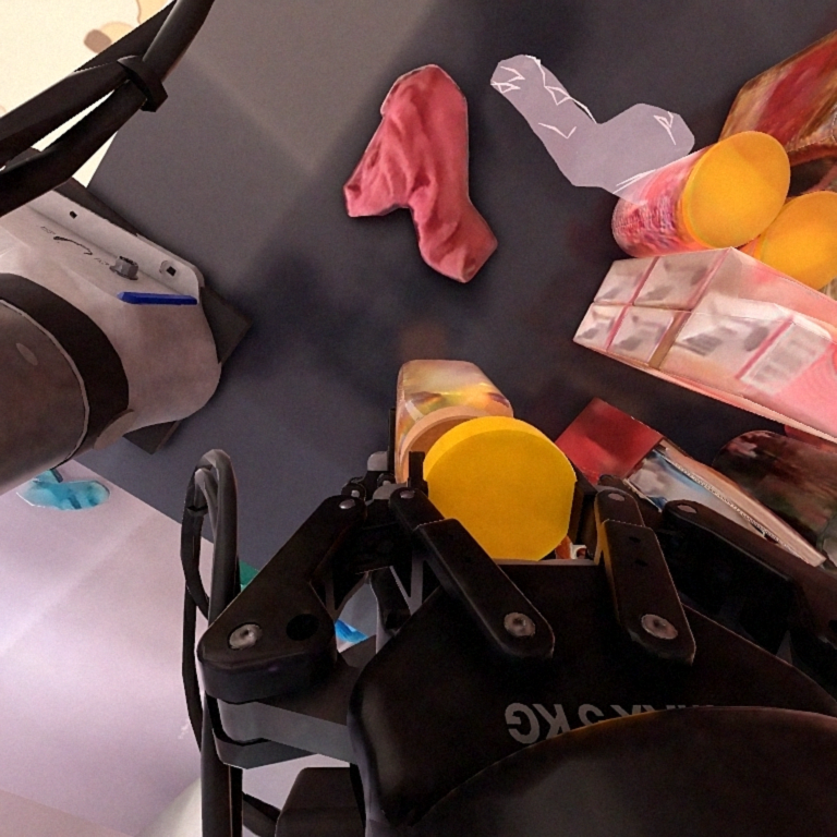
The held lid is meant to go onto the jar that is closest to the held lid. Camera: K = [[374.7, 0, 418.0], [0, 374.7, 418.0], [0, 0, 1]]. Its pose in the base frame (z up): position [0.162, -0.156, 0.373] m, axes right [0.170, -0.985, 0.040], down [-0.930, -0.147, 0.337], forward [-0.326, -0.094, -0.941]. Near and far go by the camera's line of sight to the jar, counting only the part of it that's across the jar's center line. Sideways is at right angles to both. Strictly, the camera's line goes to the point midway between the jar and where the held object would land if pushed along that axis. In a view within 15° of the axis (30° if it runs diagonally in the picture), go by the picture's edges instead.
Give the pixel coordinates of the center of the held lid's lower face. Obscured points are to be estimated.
(490, 486)

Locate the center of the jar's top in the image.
(460, 472)

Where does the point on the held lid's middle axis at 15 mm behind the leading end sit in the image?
(499, 504)

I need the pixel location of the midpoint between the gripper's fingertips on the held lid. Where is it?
(483, 469)

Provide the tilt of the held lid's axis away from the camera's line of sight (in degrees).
28°

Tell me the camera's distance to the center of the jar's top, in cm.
17.0 cm

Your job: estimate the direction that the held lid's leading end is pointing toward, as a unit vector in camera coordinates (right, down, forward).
[-0.01, -0.28, 0.96]

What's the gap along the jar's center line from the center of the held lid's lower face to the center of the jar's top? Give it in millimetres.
16.0 mm

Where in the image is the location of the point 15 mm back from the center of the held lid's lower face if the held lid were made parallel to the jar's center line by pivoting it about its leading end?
(499, 506)

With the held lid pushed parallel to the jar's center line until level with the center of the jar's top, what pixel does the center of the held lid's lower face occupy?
(482, 467)

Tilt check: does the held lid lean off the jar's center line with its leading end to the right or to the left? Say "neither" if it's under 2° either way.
neither

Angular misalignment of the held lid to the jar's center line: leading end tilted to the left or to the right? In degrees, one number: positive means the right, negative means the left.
0

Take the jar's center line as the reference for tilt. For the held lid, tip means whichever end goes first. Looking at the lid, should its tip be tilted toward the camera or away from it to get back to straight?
toward

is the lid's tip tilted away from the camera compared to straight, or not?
yes

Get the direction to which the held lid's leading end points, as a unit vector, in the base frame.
[-0.06, -0.04, -1.00]

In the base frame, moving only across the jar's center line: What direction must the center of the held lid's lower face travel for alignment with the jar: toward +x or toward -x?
-x
